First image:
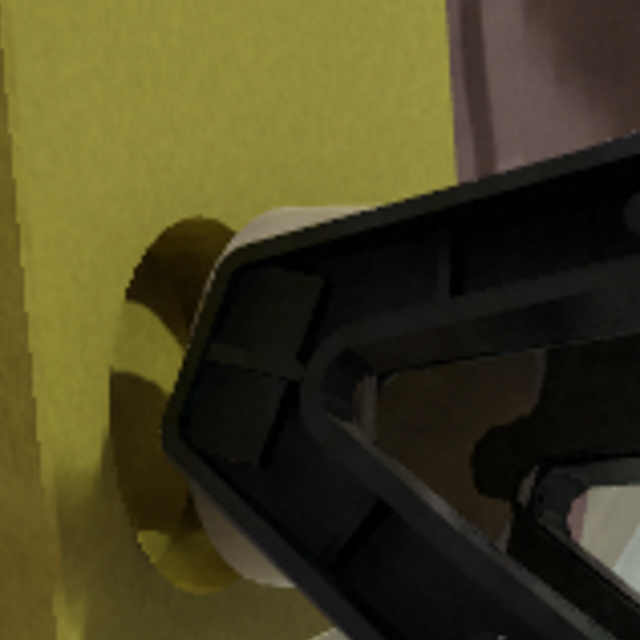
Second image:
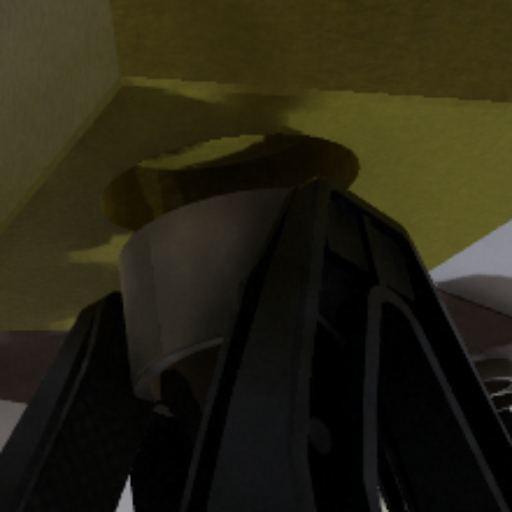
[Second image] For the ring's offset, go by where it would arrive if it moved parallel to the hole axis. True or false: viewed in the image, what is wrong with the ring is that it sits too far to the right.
True

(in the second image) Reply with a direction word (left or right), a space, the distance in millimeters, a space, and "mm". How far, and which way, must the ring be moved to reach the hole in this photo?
left 1 mm

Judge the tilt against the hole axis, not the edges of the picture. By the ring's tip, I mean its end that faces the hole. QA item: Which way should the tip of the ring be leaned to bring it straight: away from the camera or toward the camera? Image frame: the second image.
The tip should be leaned 5° toward the camera.
